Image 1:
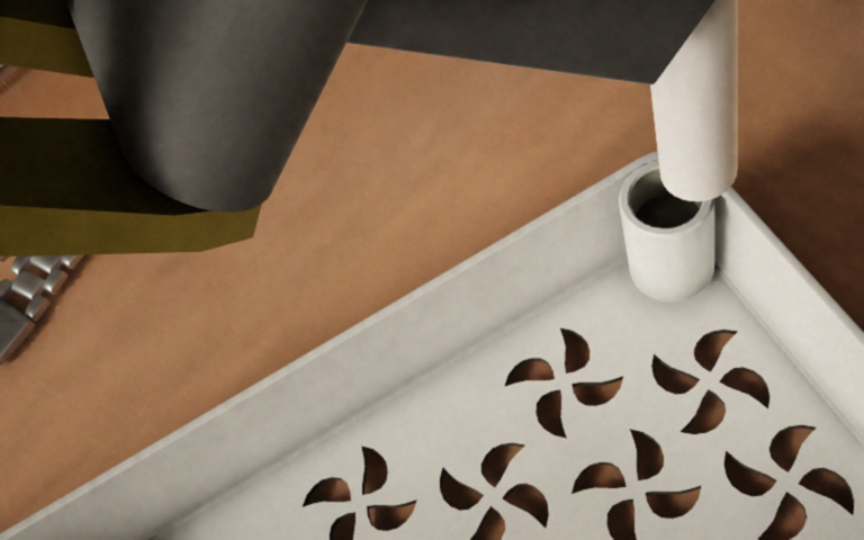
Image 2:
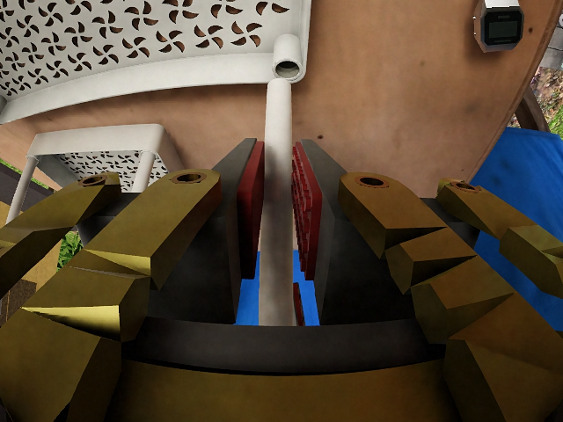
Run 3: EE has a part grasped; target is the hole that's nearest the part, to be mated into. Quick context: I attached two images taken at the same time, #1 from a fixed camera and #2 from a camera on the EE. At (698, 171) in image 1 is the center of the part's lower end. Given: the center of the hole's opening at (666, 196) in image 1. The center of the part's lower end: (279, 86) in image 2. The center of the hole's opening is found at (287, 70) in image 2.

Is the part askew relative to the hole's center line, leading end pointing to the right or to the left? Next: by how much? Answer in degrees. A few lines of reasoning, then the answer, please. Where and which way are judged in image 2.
Leading end at (279, 86)
50 mm back along its center line: (277, 168)
If it were straight, that would be at (275, 169)
The difference has a component of 2.1 px to the right
At about 2.4 px/mm, that's 2.1 / 2.4 = 0.9 mm
Its tail end leans asin(0.9 / 50) = 1° that way, so its leading end points to the left
So: Left, 1°

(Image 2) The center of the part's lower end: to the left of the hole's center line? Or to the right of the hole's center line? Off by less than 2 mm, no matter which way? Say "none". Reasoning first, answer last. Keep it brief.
Leading end at (279, 86), hole at (287, 70)
Gap along the axis ≈ 8.8 mm
Pushed straight in, it lands at (279, 75)
Its miss has a component of 7.5 px to the left
Scale that way ≈ 1.89 px/mm
Offset = 7.5 / 1.89 = 4.0 mm
So: Left

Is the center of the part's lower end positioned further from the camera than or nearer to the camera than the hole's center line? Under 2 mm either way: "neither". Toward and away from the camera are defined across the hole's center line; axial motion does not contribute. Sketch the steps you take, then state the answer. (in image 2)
Image 2: leading end at (279, 86), hole at (287, 70)
Image 1: leading end at (698, 171), hole at (666, 196)
Let g be the gap along the axis, d the offset away from image 2's camera, and s the offset to the right in image 2
s ≈ -3.9 mm
In image 2 it looks 8.7 mm out along the axis: 0.64 g + 0.77 d + 0.02 s = 8.7
In image 1 it looks 5.4 mm across the axis (right is positive): 0.88 d - 0.48 s = 5.4
Solving: g = 8.9 mm, d = 4.0 mm
So: Further
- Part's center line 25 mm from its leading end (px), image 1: (692, 70)
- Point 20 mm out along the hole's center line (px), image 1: (660, 126)
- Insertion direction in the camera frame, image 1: [0.24, 0.48, 0.84]
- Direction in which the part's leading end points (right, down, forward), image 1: [0.25, 0.49, 0.83]
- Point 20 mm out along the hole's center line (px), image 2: (286, 96)
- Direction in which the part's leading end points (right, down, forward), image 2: [0.01, -0.93, 0.36]
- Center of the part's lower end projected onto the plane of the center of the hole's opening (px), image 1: (699, 200)
